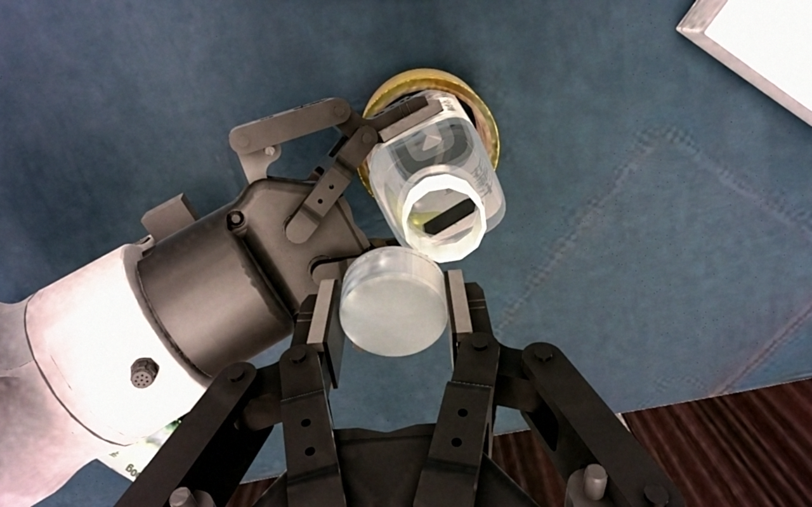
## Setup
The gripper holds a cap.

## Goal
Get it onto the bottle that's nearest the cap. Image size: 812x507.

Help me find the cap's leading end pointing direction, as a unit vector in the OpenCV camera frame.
[0.00, -0.55, 0.83]
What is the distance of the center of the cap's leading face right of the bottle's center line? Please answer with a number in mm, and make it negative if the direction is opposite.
-22.2
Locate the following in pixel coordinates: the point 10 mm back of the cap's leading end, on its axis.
(393, 304)
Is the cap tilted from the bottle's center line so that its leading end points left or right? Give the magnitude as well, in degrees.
1° right
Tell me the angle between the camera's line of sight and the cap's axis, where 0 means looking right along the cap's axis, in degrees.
38
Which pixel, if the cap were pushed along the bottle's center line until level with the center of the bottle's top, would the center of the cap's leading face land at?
(394, 266)
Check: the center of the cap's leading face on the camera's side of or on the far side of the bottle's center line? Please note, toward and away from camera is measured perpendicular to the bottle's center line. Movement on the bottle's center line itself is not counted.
Far side
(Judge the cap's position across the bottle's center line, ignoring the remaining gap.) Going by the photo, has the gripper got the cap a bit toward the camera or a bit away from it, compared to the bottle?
A bit away from the camera, 17.5 mm.
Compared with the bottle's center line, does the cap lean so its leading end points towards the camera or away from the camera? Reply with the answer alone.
Towards
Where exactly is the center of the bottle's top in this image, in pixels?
(444, 224)
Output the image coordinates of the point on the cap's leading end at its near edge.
(389, 245)
